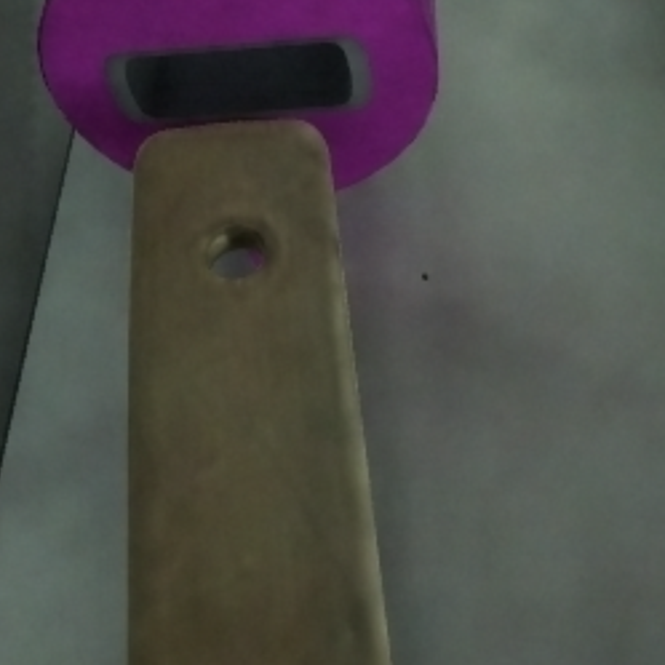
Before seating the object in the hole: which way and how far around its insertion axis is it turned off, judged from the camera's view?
clockwise 6.8°

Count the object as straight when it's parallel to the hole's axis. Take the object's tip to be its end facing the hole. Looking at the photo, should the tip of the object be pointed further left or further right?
It should be pointed further right.

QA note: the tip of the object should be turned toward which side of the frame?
Right

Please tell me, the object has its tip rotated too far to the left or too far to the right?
Too far to the left.

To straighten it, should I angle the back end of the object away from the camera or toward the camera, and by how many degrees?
Toward the camera, 6.2 degrees
